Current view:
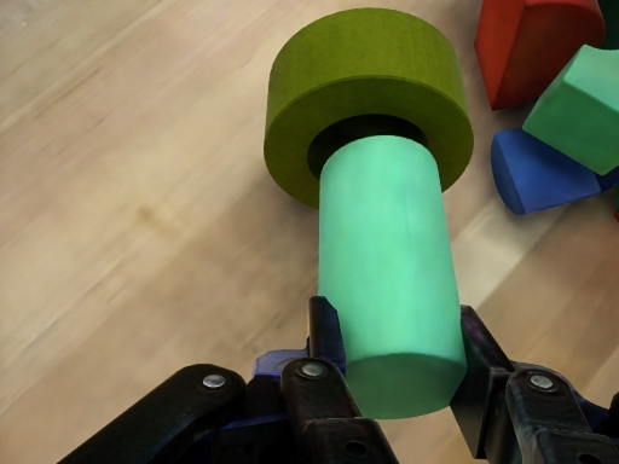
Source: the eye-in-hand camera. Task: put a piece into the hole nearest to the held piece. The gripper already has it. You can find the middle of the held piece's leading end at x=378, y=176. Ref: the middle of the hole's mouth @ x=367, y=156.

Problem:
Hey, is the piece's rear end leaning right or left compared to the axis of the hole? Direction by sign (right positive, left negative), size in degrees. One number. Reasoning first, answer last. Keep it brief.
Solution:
Leading end at x=378, y=176
50 mm back along its center line: x=388, y=308
If it were straight, that would be at x=386, y=317
The difference has a component of 2.3 px right
At about 3.73 px/mm, that's 2.3 / 3.73 = 0.6 mm
Its rear end leans asin(0.6 / 50) = 1° that way, so its leading end points left
=> 1
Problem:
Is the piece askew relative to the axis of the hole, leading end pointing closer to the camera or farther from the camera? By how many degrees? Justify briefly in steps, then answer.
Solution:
If it were straight, the piece would be seen about 50° from end-on
It's seen about 45° from end-on
Its rear end leans 50 - 45 = 5° closer to the camera, so its leading end points farther from the camera
=> farther, 5 deg
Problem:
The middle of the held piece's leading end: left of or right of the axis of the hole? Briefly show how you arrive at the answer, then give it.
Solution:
Leading end at x=378, y=176, hole at x=367, y=156
Gap along the axis ≈ 8.7 mm
Pushed straight in, it lands at x=376, y=156
Its miss has a component of 9.3 px right
Scale that way ≈ 3.07 px/mm
Offset = 9.3 / 3.07 = 3.0 mm
=> right
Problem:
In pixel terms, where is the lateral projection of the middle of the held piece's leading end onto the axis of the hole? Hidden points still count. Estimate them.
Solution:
x=368, y=177
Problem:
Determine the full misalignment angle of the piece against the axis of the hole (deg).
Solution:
6 deg
